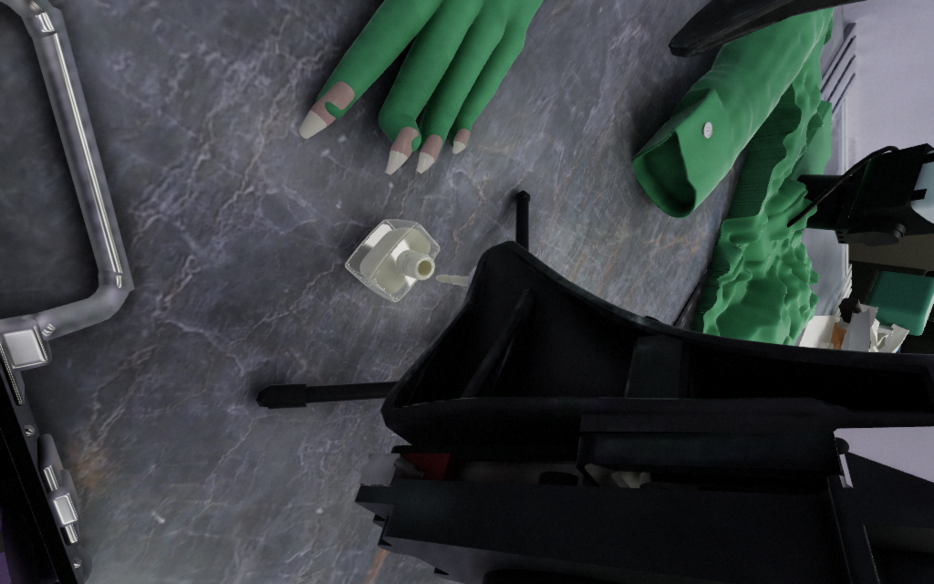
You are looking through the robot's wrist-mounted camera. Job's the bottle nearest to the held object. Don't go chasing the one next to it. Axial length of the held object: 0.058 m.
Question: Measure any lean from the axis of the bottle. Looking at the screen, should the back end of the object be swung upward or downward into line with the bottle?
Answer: downward

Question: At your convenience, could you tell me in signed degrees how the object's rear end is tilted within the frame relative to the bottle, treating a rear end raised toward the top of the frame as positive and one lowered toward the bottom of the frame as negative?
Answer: +6°

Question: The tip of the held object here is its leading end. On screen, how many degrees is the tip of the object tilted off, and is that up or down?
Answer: 6°, down

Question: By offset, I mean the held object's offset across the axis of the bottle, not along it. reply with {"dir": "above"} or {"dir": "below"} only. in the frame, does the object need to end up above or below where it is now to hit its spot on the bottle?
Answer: {"dir": "above"}

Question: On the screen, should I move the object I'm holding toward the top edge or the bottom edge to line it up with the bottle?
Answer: top

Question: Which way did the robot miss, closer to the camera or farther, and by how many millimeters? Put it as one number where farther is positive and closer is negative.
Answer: +2.8 mm

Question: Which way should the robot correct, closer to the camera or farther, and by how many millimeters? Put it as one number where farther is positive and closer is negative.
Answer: -2.8 mm
